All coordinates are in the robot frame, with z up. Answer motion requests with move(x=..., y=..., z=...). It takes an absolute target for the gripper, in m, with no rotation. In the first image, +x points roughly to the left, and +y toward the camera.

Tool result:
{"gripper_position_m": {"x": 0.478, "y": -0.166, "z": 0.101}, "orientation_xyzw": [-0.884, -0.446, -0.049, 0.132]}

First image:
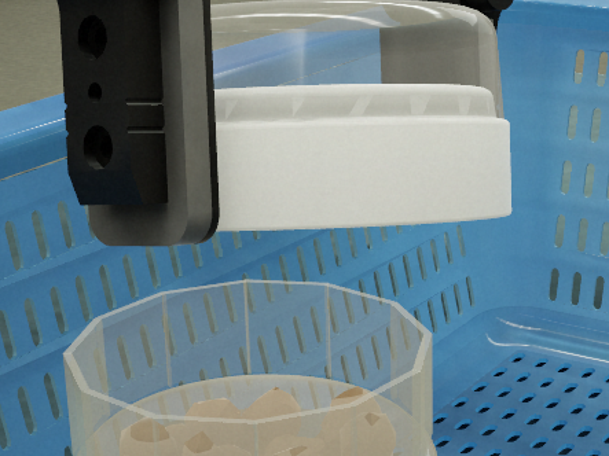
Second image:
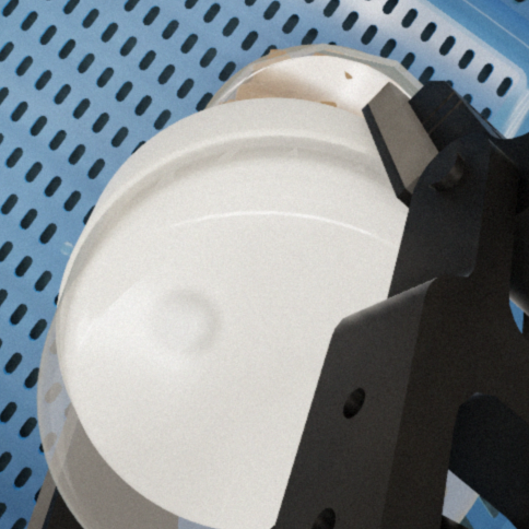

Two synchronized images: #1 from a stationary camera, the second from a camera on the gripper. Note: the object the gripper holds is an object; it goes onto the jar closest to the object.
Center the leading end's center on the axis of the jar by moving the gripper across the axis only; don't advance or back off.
move(x=0.488, y=-0.153, z=0.101)
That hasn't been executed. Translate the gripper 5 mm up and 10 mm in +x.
move(x=0.488, y=-0.166, z=0.106)
